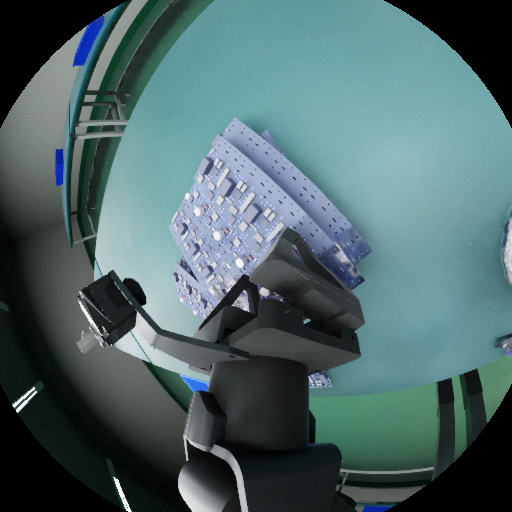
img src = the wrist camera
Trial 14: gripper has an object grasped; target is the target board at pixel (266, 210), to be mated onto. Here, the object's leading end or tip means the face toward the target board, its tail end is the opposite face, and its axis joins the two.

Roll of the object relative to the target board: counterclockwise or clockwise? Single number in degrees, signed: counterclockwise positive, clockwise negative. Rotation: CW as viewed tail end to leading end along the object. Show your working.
Across its leading end, its midline runs from [200, 175] to [320, 310]
Matched to the target board, that would run from [201, 173] to [318, 311]
So it's rolled about 2° counterclockwise
Answer: 2
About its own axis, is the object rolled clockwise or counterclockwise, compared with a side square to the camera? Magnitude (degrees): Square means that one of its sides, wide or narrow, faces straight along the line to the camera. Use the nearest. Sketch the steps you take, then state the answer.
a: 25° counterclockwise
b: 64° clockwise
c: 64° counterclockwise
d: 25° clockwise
Across its leading end, its midline runs from [200, 175] to [320, 310]
Square to the camera, that would run from [220, 149] to [287, 320]
So it's rolled about 25° counterclockwise
Answer: a
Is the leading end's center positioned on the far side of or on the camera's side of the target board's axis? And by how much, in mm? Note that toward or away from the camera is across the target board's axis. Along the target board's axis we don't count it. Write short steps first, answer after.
Leading end at [254, 235], target board at [266, 210]
Gap along the axis ≈ 17.3 mm
Pushed straight on, it lands at [263, 230]
Its miss has a component of 9.8 px away from the camera
Scale that way ≈ 0.85 px/mm
Offset = 9.8 / 0.85 = 11.5 mm
Answer: Far side, 11.5 mm
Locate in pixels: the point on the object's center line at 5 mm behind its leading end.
[251, 236]
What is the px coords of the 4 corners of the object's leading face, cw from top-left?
[221, 135], [365, 280], [285, 330], [184, 209]
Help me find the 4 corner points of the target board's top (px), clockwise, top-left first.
[234, 116], [373, 251], [294, 306], [193, 188]
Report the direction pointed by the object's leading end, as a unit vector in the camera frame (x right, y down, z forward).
[0.54, -0.30, 0.79]
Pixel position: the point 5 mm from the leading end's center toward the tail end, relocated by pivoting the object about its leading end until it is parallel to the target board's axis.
[251, 236]
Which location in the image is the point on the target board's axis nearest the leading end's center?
[257, 212]
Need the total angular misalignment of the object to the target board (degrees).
2°
